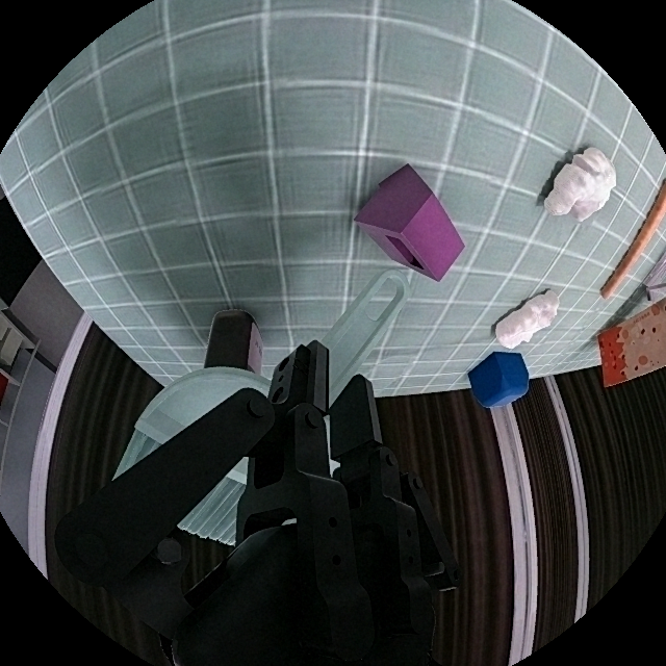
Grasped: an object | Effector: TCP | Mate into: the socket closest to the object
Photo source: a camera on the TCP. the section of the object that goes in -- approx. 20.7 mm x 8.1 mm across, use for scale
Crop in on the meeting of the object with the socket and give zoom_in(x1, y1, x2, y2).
zoom_in(310, 180, 510, 380)
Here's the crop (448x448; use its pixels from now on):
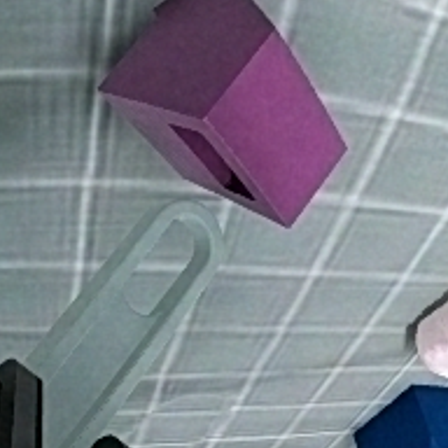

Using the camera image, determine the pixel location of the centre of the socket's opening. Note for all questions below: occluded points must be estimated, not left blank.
(213, 162)

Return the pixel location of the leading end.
(204, 212)

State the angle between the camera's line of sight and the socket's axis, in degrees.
75°

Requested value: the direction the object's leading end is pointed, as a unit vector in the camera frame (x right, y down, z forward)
[0.62, -0.78, 0.08]

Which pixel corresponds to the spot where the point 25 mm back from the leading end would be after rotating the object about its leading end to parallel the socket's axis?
(137, 298)

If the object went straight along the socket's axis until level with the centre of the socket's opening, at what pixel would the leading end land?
(227, 182)

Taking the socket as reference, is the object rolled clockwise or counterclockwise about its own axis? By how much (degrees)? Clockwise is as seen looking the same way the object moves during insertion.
counterclockwise, 14°

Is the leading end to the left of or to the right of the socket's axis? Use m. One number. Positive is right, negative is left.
0.005

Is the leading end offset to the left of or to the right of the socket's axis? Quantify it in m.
right, 0.005 m

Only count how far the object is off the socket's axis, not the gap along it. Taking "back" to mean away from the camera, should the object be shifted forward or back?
forward

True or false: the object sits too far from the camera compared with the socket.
True

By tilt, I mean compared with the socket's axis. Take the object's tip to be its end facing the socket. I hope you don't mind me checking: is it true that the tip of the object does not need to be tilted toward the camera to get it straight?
No

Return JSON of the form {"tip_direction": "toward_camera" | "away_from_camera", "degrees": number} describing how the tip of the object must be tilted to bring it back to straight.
{"tip_direction": "toward_camera", "degrees": 13}

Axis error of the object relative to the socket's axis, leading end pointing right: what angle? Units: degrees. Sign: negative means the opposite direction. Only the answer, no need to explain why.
-1
